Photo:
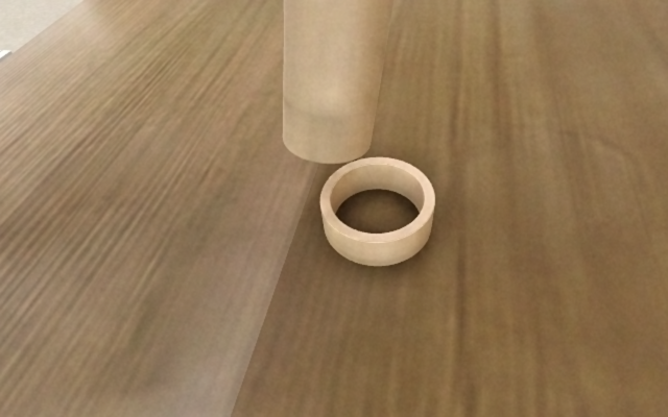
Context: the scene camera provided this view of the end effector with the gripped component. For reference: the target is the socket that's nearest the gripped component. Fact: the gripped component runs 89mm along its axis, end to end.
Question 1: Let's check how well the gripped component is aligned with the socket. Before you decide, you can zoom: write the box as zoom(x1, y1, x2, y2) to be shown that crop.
zoom(130, 0, 500, 370)
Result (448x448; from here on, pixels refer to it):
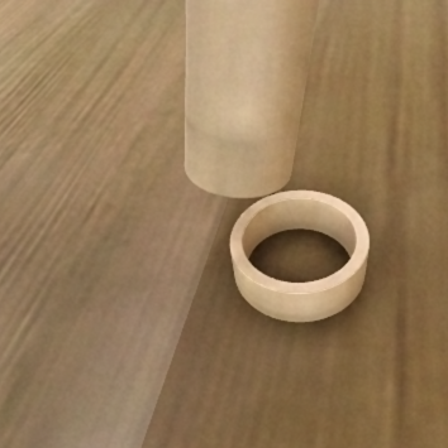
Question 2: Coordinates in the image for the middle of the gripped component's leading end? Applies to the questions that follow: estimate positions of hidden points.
(238, 169)
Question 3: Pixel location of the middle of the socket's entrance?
(298, 237)
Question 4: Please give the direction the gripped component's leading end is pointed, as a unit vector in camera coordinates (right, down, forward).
[-0.07, 0.75, 0.66]
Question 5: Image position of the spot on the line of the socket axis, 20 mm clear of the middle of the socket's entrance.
(298, 186)
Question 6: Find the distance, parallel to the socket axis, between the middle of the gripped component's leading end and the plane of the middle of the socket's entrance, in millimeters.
18.4 mm
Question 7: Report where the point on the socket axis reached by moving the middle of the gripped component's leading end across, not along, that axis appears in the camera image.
(298, 191)
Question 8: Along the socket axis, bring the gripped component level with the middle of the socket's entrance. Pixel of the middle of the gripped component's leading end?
(243, 215)
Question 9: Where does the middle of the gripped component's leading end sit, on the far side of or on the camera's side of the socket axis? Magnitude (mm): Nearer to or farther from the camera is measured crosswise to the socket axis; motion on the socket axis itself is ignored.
far side, 10.5 mm
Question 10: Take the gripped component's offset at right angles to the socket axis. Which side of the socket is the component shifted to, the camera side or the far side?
The far side, 10.5 mm.
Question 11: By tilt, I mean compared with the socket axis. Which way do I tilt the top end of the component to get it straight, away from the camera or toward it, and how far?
Toward the camera, 8 degrees
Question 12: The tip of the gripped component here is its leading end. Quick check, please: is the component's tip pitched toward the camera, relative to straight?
Yes
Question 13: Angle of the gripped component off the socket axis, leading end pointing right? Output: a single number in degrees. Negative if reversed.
-9
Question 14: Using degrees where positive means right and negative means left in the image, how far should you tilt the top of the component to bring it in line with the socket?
-9°
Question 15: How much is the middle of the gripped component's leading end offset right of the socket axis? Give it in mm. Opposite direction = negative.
-15.9
